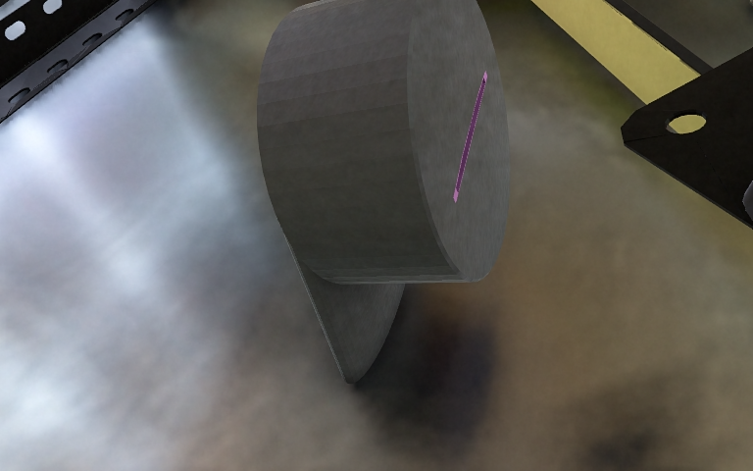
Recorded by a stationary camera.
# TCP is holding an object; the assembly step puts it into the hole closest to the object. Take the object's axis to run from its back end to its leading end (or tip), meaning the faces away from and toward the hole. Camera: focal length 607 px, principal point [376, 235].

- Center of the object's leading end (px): [620, 128]
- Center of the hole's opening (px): [471, 129]
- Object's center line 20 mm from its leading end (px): [740, 119]
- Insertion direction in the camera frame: [-0.89, 0.05, 0.45]
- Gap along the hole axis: 30.2 mm
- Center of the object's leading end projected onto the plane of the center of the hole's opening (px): [469, 146]
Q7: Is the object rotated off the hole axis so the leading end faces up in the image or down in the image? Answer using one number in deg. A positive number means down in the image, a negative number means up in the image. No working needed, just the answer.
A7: -3
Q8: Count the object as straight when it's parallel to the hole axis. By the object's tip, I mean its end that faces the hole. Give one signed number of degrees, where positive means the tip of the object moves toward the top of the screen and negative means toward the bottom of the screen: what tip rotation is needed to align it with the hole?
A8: -3
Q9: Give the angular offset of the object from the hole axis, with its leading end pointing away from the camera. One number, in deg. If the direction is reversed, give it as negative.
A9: 11
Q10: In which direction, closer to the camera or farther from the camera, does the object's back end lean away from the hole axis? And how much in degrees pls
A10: Closer, 11°
